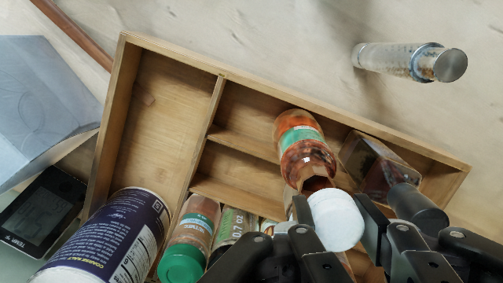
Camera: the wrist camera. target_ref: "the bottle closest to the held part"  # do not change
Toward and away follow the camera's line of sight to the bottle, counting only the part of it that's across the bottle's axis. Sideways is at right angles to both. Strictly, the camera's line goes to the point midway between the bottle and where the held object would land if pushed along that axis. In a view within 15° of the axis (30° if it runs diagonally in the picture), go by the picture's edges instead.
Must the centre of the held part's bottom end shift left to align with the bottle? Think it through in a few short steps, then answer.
Leading end at (329, 210), bottle at (317, 189)
Gap along the axis ≈ 27.2 mm
Pushed straight on, it lands at (319, 188)
Its miss has a component of 3.0 px right
Scale that way ≈ 1.53 px/mm
Offset = 3.0 / 1.53 = 2.0 mm
Final answer: Yes

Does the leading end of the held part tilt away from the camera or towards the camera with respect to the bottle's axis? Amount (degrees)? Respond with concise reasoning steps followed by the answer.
Leading end at (329, 210)
20 mm back along its center line: (337, 231)
If it were straight, that would be at (337, 232)
The difference has a component of 0.5 px towards the camera
At about 1.67 px/mm, that's 0.5 / 1.67 = 0.3 mm
Its rear end leans asin(0.3 / 20) = 1° that way, so its leading end points away from the camera
Final answer: Away, 1°
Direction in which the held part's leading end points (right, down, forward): [0.03, -0.30, 0.95]
